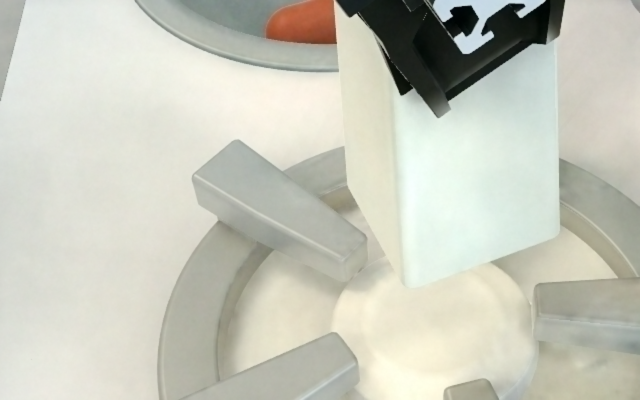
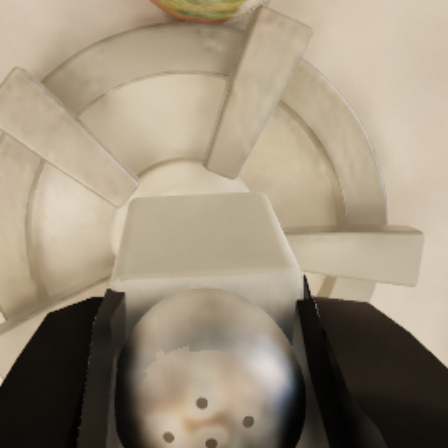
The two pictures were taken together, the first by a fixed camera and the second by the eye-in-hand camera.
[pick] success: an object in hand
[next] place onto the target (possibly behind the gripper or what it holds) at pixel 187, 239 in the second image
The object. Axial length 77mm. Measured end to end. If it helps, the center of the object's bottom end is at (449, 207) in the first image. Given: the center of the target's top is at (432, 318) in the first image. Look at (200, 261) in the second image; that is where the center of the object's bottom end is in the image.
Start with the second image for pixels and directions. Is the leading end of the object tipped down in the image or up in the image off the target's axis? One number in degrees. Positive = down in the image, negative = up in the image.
-2

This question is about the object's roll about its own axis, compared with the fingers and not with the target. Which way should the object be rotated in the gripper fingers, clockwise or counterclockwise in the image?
Clockwise

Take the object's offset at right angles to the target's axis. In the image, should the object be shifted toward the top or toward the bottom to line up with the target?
Toward the bottom

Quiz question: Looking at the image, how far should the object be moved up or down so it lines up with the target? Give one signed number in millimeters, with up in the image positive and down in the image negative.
-3.3 mm

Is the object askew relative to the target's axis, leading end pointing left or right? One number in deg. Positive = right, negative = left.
4
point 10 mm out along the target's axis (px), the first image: (433, 292)
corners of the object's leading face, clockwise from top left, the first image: (344, 182), (487, 132), (564, 235), (406, 293)
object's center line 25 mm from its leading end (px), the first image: (445, 116)
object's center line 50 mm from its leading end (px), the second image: (208, 349)
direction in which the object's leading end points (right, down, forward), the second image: [0.02, -0.22, 0.97]
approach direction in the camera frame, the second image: [-0.04, -0.20, 0.98]
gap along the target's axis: 38.6 mm
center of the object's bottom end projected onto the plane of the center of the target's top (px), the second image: (189, 229)
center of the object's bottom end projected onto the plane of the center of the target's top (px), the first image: (446, 315)

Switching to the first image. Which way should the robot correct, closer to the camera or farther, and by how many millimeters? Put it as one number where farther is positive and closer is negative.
-0.8 mm

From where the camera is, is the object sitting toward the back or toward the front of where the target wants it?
back
